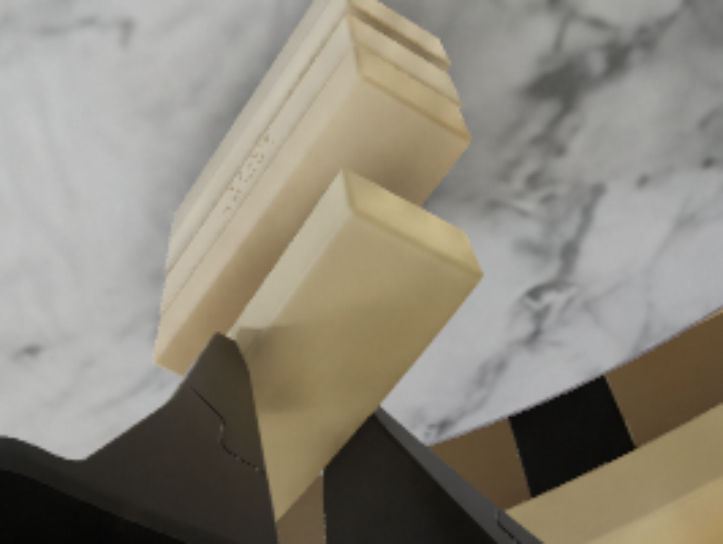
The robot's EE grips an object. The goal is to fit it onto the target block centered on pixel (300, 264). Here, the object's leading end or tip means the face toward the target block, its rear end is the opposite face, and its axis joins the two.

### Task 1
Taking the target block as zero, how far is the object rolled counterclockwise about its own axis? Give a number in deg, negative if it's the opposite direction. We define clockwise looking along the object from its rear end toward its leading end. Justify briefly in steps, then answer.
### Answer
Across its leading end, its midline runs from [223, 336] to [343, 390]
Matched to the target block, that would run from [223, 335] to [342, 390]
So it's rolled about 1° counterclockwise
Answer: 1
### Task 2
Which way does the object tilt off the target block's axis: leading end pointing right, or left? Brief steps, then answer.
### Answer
Leading end at [284, 364]
10 mm back along its center line: [286, 401]
If it were straight, that would be at [284, 403]
The difference has a component of 1.8 px right
At about 6.06 px/mm, that's 1.8 / 6.06 = 0.3 mm
Its rear end leans asin(0.3 / 10) = 2° that way, so its leading end points left
Answer: left
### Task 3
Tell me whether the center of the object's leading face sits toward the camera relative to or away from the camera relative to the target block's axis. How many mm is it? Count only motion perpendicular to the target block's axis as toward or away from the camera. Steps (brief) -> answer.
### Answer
Leading end at [284, 364], target block at [300, 264]
Gap along the axis ≈ 13.3 mm
Pushed straight on, it lands at [284, 317]
Its miss has a component of 53.1 px away from the camera
Scale that way ≈ 4.3 px/mm
Offset = 53.1 / 4.3 = 12.3 mm
Answer: away, 12.3 mm
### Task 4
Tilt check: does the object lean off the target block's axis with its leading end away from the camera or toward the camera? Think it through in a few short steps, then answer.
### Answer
Leading end at [284, 364]
10 mm back along its center line: [286, 401]
If it were straight, that would be at [284, 403]
The difference has a component of 2.9 px toward the camera
At about 4.21 px/mm, that's 2.9 / 4.21 = 0.7 mm
Its rear end leans asin(0.7 / 10) = 4° that way, so its leading end points away from the camera
Answer: away
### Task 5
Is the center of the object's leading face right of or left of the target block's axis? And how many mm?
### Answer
left, 3.1 mm
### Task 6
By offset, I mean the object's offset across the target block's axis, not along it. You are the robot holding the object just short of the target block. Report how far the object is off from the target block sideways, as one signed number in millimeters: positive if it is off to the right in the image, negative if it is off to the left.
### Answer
-3.1 mm
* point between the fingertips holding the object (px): [290, 385]
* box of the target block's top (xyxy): [148, 70, 477, 411]
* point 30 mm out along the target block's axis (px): [304, 377]
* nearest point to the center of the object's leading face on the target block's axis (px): [302, 309]
